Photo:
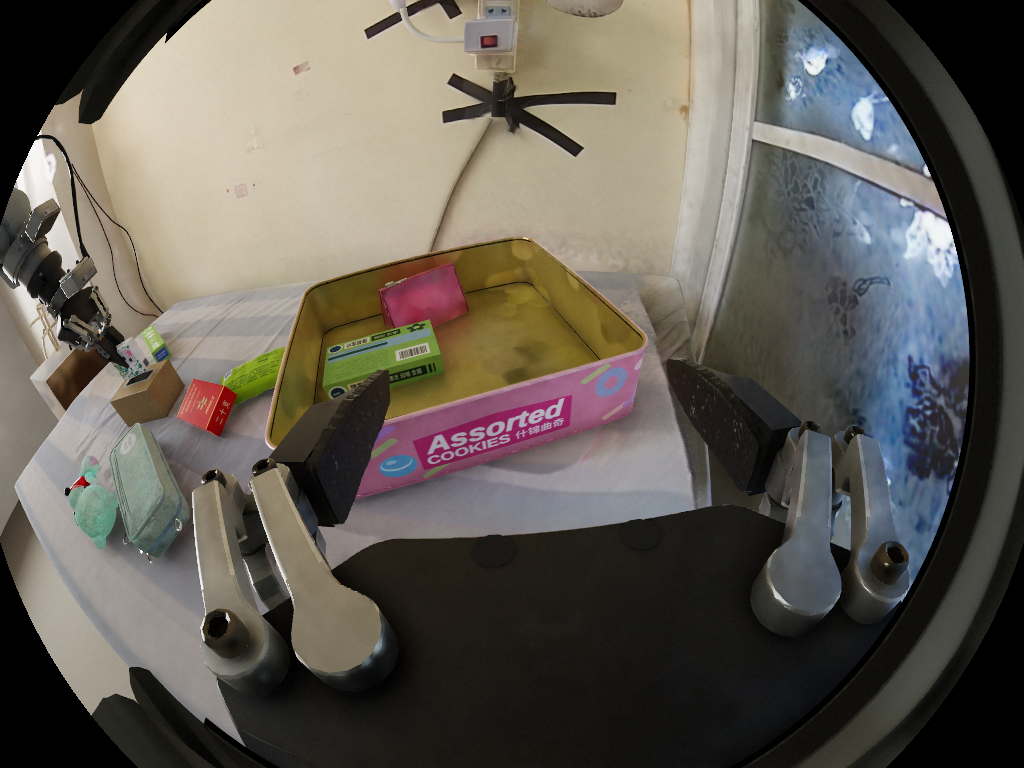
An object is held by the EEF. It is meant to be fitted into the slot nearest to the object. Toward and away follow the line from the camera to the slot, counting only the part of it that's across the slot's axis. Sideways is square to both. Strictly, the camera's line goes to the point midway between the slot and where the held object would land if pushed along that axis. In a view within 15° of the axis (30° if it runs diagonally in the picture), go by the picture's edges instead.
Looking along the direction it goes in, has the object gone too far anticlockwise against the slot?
Yes
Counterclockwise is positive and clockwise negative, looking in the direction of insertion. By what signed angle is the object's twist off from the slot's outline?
+5°
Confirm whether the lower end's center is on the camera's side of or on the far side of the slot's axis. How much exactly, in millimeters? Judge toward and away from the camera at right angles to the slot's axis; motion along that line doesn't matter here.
Unclear from this view: somewhere between 12.0 mm to the camera's side and 9.0 mm to the far side. A closer look or another angle would help.
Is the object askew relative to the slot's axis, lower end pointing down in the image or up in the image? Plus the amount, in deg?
up, 5°
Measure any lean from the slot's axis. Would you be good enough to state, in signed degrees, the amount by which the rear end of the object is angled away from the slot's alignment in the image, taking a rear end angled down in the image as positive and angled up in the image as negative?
+5°
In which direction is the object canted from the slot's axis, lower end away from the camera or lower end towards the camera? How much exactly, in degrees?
away, 2°
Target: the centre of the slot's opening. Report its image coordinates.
(139, 377)
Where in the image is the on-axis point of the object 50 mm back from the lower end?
(118, 346)
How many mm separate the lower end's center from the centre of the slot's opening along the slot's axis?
8.1 mm
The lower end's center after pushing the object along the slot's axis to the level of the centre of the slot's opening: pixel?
(140, 377)
